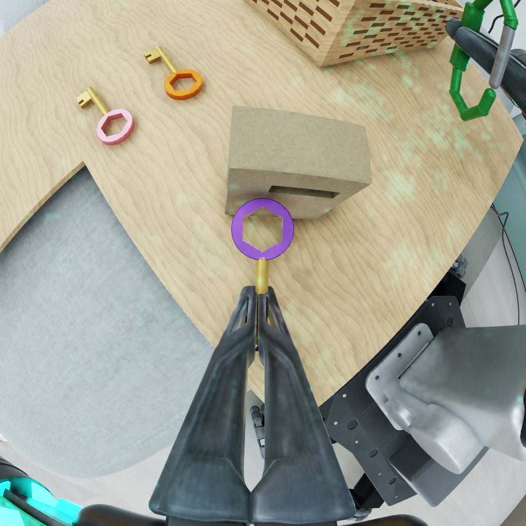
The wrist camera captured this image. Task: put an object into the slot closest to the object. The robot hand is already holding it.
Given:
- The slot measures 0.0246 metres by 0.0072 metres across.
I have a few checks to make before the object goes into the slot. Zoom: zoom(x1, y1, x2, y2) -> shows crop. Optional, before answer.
zoom(120, 60, 370, 310)
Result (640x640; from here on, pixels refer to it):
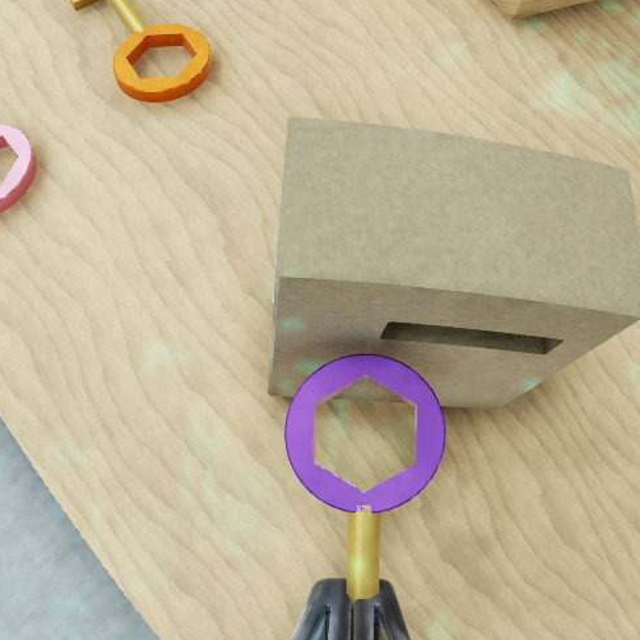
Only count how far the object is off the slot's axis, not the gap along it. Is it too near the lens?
No
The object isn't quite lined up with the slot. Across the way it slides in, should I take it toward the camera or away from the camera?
toward
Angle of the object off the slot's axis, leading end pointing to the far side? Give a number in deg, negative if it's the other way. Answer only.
-7
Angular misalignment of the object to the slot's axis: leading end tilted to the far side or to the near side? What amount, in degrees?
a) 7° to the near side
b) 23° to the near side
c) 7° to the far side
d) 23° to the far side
a
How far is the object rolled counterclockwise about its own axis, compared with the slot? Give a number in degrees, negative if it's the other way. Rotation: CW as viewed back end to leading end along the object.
+10
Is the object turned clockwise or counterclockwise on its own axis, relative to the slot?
counterclockwise
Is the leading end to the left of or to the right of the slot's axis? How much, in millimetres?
left, 14.5 mm
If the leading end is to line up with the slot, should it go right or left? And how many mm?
right, 14.5 mm
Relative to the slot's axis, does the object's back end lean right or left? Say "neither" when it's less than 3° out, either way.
neither
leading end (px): [367, 356]
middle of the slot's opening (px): [472, 338]
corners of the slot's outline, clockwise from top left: [388, 321], [565, 340], [544, 354], [378, 338]
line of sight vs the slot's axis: 71°
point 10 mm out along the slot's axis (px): [473, 409]
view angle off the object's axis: 79°
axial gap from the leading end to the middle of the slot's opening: 1.9 mm
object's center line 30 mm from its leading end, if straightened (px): [362, 572]
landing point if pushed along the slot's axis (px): [367, 343]
